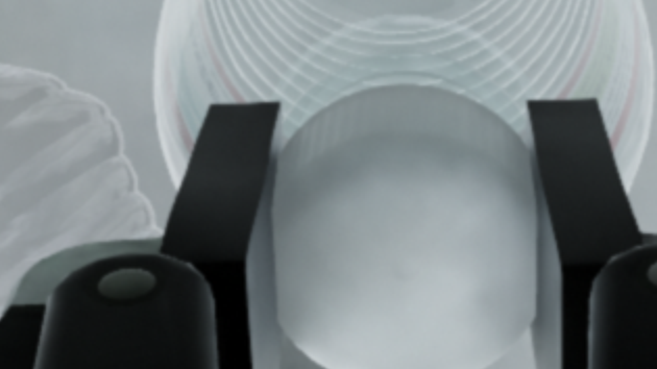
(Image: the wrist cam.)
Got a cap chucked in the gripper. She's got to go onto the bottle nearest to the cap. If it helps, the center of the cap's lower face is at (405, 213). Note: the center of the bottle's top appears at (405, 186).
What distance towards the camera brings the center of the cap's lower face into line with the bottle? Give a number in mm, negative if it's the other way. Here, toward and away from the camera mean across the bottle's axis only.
0.2
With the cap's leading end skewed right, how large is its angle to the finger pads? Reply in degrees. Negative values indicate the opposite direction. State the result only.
1
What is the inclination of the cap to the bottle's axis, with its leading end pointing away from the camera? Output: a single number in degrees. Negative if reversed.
-4
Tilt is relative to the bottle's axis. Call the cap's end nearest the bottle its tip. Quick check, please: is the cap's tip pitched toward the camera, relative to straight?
Yes
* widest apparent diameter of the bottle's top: 278 px
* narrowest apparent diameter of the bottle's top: 253 px
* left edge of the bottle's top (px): (266, 192)
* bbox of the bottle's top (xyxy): [268, 55, 542, 311]
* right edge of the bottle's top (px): (543, 181)
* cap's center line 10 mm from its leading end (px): (405, 262)
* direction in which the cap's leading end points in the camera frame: [0.00, -0.37, 0.93]
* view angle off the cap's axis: 27°
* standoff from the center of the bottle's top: 6.6 mm
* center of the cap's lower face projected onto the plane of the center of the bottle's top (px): (404, 188)
